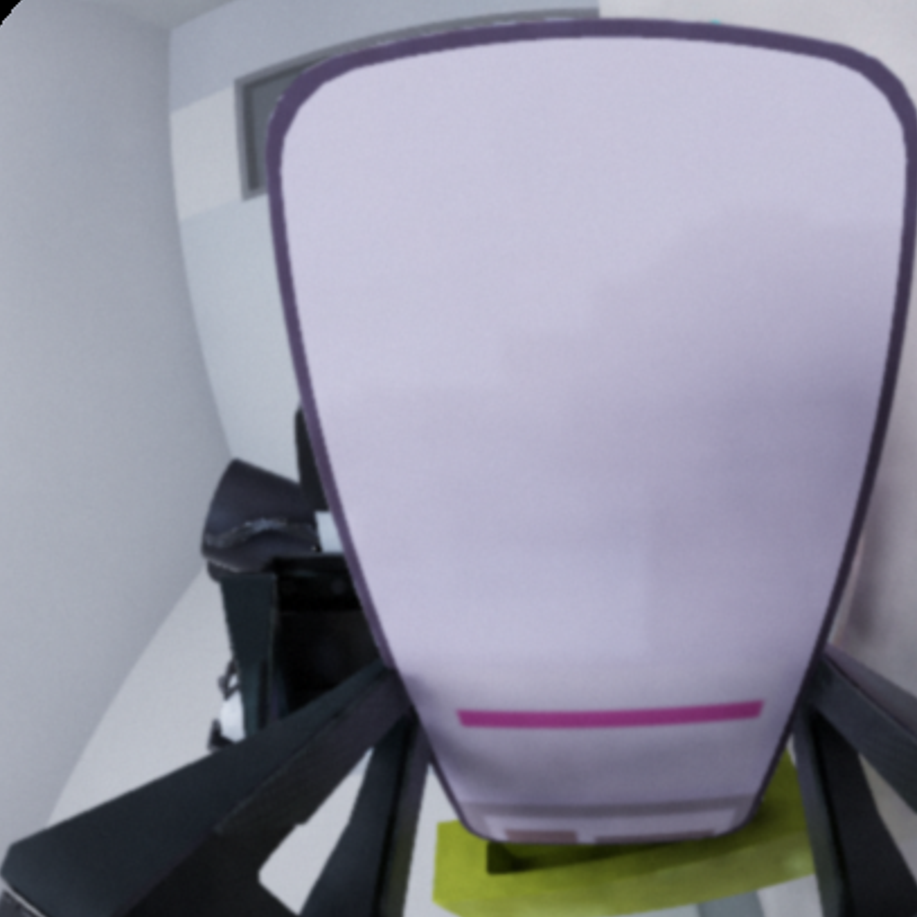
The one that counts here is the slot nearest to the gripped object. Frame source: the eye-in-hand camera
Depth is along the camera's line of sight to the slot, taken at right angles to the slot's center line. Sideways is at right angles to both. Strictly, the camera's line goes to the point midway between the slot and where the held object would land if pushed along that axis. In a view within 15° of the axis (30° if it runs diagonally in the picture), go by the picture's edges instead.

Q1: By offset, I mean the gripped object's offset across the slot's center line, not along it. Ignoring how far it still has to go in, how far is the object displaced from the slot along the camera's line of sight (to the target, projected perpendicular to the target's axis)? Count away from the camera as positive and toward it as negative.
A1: -1.6 mm

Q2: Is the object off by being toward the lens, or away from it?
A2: Toward the lens, 1.6 mm.

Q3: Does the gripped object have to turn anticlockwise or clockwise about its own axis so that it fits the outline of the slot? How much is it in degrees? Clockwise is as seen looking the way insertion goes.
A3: 6° anticlockwise

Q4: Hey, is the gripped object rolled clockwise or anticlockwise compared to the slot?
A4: Clockwise

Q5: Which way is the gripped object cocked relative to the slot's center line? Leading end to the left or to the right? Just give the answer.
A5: Left

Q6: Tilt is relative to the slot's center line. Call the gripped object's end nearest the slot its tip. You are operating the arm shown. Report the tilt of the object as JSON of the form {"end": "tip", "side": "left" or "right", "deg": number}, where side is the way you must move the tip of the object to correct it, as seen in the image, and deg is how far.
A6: {"end": "tip", "side": "right", "deg": 13}

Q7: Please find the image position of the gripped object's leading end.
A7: (607, 831)

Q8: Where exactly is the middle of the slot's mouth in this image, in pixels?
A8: (613, 836)

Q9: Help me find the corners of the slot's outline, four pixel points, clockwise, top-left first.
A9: (486, 837), (742, 781), (755, 820), (486, 876)

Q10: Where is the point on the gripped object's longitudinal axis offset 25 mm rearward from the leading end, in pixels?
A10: (606, 791)

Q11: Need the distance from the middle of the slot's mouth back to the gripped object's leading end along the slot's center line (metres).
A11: 0.0082

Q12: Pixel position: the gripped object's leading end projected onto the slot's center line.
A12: (606, 825)
